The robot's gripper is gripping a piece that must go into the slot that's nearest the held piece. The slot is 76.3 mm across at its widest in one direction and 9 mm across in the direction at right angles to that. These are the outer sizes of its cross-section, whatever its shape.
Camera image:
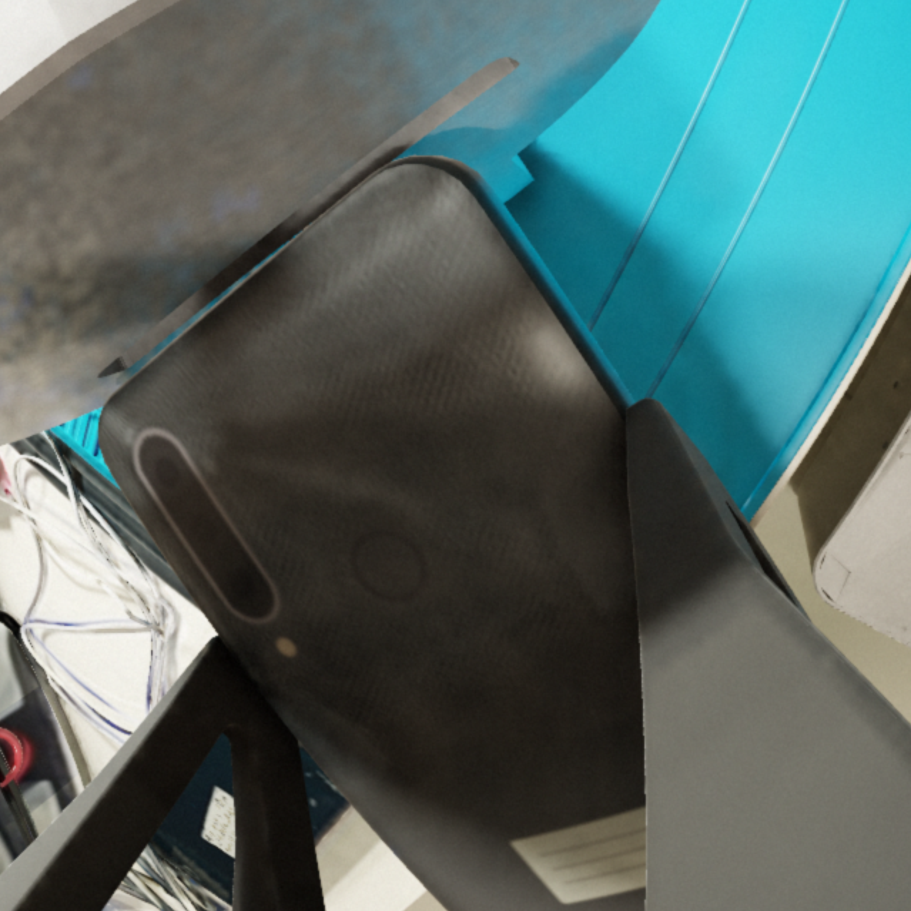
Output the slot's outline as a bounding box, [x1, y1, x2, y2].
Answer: [89, 52, 522, 381]

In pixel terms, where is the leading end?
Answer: (230, 294)

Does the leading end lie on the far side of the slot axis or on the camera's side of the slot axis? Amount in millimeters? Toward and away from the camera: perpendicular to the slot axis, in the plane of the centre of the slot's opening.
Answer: far side, 7.8 mm

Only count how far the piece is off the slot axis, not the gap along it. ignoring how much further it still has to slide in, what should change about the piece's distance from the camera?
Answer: make it closer

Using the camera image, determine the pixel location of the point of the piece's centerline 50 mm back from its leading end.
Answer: (430, 594)

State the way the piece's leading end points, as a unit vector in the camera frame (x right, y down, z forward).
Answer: [-0.55, -0.83, 0.09]

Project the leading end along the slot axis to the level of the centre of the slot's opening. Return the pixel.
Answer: (225, 284)

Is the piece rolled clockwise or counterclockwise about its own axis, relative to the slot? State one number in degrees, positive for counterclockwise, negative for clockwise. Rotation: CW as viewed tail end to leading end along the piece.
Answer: 0

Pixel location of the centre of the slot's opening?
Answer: (273, 241)

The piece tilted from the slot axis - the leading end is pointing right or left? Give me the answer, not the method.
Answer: left

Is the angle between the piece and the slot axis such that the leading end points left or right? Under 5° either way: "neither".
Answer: neither

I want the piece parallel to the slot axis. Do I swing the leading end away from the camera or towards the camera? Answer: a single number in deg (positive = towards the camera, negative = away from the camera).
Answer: 0
